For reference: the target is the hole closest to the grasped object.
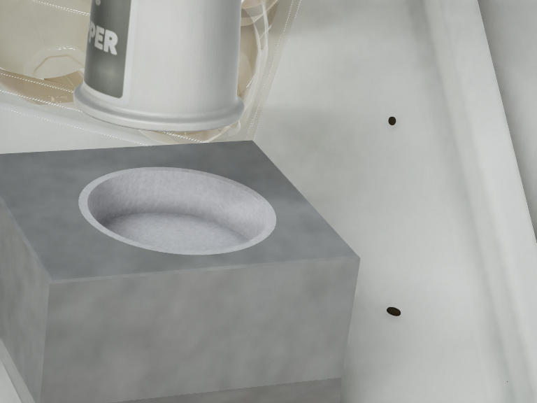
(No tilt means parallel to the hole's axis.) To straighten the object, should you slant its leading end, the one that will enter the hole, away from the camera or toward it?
away
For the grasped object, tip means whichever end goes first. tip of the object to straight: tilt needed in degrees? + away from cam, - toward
+6.1°
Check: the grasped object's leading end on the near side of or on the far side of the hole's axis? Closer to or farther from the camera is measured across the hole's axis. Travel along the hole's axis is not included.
Near side
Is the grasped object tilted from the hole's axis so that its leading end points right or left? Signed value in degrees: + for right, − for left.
1.4
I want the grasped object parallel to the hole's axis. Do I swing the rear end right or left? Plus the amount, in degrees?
Right, 1.4°
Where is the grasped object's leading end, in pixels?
(158,107)
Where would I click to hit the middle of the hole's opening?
(177,208)
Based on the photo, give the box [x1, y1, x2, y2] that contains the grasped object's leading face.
[73, 83, 243, 134]
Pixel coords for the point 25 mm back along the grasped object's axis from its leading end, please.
(165,17)
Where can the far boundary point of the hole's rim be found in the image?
(181,171)
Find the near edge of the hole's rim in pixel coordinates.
(174,249)
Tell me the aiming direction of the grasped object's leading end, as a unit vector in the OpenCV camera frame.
[-0.09, 0.94, 0.33]
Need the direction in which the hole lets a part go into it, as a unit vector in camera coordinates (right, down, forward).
[-0.12, 0.90, 0.42]
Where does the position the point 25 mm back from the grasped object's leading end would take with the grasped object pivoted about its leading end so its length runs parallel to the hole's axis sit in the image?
(167,20)
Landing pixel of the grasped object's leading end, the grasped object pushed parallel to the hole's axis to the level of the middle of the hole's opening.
(147,216)
